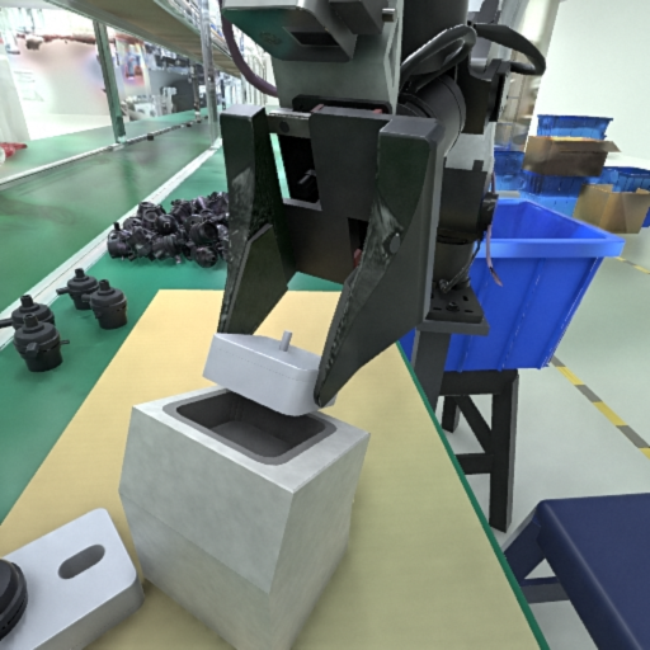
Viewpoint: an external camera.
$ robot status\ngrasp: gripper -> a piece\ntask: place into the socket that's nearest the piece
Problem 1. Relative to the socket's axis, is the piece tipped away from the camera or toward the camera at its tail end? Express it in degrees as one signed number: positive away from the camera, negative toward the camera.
5

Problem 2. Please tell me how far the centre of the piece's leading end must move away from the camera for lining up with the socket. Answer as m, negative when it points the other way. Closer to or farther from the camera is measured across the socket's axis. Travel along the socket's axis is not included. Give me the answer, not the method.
-0.0160

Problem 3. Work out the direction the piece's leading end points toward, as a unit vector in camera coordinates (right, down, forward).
[-0.28, 0.96, 0.07]

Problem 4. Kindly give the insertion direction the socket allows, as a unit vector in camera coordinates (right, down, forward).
[-0.23, 0.96, 0.16]

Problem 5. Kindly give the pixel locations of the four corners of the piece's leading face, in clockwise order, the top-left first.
(195, 374), (256, 369), (338, 403), (291, 417)

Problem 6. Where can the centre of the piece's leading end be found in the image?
(271, 389)

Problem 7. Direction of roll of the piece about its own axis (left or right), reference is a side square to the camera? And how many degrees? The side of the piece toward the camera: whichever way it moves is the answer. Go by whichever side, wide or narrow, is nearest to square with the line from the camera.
Left, 29 degrees

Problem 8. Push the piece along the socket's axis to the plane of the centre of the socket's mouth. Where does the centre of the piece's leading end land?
(267, 407)

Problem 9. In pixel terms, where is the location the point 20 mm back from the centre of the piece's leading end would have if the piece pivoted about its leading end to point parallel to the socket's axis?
(279, 352)

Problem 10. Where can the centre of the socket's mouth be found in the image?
(254, 418)

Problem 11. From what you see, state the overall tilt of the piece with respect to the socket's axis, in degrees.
6 degrees
